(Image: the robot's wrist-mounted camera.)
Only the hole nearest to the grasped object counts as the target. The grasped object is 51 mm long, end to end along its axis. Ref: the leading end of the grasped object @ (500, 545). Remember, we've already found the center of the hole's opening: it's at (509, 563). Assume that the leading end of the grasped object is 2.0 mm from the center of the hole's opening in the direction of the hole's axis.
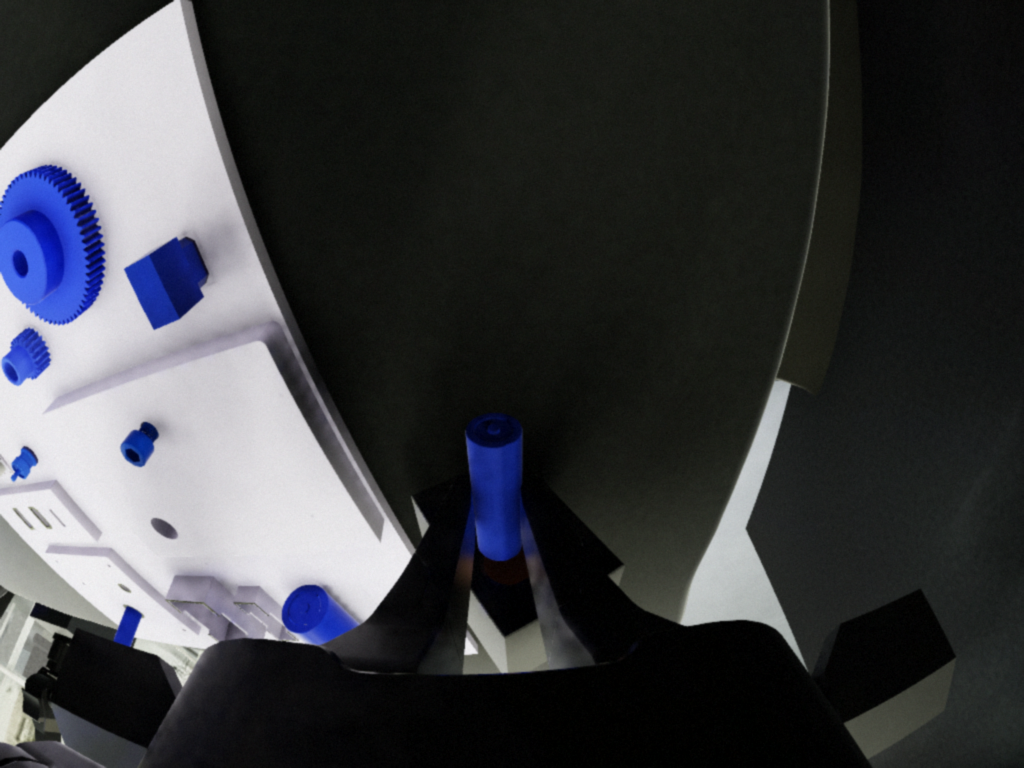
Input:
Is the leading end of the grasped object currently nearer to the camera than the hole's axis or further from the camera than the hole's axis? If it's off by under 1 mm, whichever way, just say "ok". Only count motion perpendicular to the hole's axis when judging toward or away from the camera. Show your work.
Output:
Leading end at (500, 545), hole at (509, 563)
Gap along the axis ≈ 2.0 mm
Pushed straight in, it lands at (500, 549)
Its miss has a component of 14.5 px further from the camera
Scale that way ≈ 2.48 px/mm
Offset = 14.5 / 2.48 = 5.8 mm
So: further
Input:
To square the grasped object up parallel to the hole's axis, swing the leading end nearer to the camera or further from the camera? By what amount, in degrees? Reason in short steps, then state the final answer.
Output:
If it were straight, the grasped object would be seen about 35° from end-on
It's seen about 36° from end-on
Its tail end leans 36 - 35 = 1° further from the camera, so its leading end points nearer to the camera
So: 1° further
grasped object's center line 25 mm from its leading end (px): (497, 495)
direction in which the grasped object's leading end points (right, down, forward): [0.01, 0.83, 0.56]
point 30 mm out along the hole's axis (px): (506, 505)
